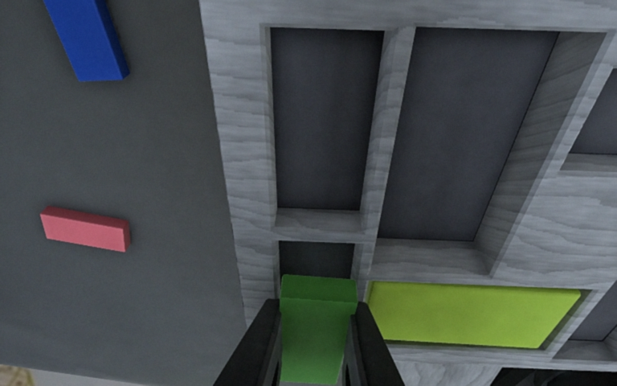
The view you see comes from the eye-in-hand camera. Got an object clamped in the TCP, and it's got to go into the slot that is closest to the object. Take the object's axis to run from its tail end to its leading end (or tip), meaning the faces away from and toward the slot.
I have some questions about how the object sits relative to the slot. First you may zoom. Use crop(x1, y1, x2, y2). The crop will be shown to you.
crop(230, 136, 480, 386)
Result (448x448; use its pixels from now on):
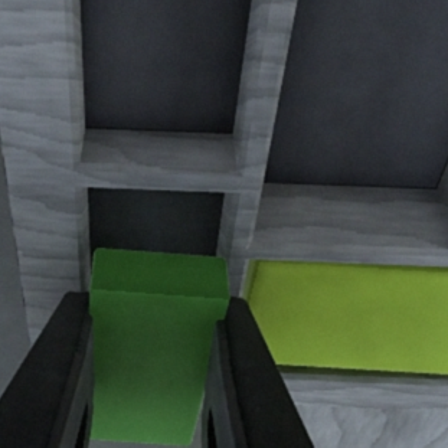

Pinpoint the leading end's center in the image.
(148, 335)

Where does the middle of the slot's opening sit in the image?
(152, 294)

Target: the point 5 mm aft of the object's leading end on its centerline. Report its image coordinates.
(147, 363)

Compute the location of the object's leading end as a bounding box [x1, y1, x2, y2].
[86, 245, 227, 405]

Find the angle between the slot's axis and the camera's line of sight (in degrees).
53.8 degrees

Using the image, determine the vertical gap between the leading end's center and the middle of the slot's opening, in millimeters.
2.7 mm

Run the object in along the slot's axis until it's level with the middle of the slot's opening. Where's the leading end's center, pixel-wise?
(148, 320)

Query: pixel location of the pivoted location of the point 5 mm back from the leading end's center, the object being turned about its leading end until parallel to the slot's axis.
(147, 363)

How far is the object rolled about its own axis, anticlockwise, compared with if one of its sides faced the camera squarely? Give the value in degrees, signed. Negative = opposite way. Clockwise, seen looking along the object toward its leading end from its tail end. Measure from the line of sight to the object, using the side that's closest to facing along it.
-4.0

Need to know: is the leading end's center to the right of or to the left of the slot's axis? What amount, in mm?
Left, 0.4 mm

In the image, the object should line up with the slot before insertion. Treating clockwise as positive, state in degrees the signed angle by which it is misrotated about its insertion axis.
+2.9°

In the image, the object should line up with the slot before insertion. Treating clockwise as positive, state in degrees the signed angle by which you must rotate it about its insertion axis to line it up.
-2.9°

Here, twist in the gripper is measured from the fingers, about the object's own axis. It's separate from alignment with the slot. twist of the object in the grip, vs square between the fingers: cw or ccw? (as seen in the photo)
cw

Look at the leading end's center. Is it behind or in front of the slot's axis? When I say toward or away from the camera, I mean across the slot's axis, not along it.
Behind

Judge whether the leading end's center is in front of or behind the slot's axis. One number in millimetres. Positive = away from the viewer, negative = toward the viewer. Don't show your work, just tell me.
+7.1

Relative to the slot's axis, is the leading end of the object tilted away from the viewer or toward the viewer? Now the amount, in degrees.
Toward, 0.4 degrees

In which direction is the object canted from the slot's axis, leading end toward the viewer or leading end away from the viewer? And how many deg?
Toward, 0.4 degrees
